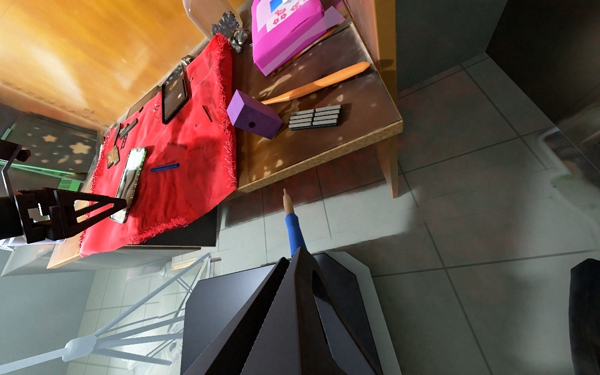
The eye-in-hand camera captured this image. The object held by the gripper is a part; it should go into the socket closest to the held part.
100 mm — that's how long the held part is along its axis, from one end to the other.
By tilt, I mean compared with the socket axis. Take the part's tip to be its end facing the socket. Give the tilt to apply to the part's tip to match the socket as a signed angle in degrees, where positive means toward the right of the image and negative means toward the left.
-9.9°
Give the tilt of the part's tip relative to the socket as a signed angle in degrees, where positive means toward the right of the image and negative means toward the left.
+9.9°
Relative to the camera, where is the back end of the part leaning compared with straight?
Toward the camera
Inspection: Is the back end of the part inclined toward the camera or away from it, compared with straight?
The back end is inclined 11.3° toward the camera.
